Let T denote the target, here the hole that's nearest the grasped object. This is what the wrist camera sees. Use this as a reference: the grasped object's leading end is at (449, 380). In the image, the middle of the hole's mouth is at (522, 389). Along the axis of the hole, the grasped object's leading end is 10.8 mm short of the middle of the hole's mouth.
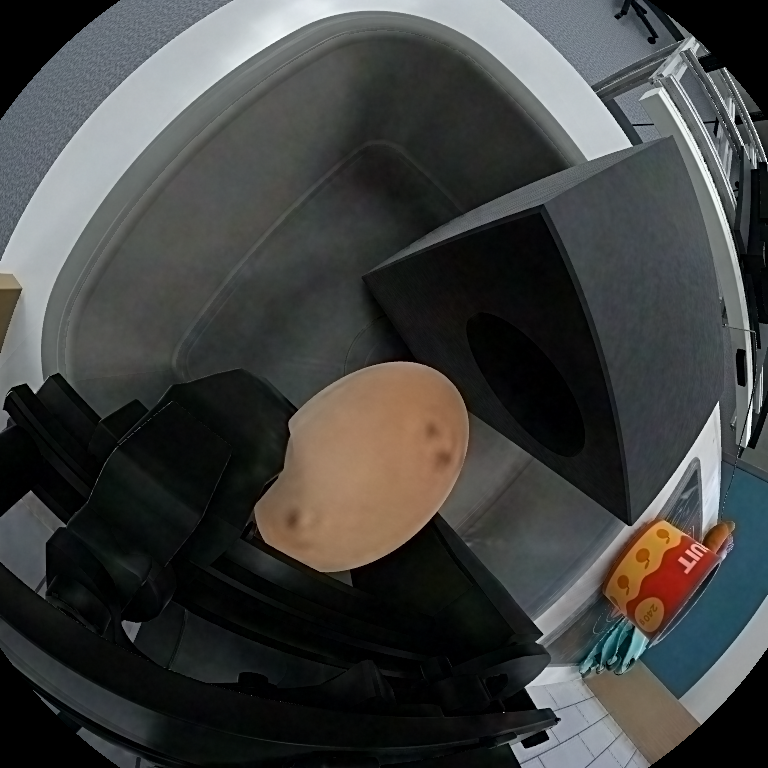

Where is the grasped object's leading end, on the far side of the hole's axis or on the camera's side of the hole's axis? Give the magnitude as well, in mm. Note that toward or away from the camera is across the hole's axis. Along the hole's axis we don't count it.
2 mm to the far side

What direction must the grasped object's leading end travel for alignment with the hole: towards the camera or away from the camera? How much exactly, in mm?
2 mm towards

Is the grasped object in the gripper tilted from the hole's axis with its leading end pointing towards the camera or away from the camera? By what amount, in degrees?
4° towards

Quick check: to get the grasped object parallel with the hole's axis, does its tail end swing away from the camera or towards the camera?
Towards

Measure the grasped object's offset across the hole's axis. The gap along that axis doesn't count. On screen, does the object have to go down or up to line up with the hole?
Down

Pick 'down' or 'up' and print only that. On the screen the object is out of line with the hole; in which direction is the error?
up
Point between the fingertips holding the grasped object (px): (327, 479)
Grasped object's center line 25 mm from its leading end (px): (366, 464)
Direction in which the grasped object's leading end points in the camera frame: [0.70, -0.72, 0.00]
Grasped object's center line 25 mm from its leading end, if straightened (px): (354, 451)
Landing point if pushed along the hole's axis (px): (486, 350)
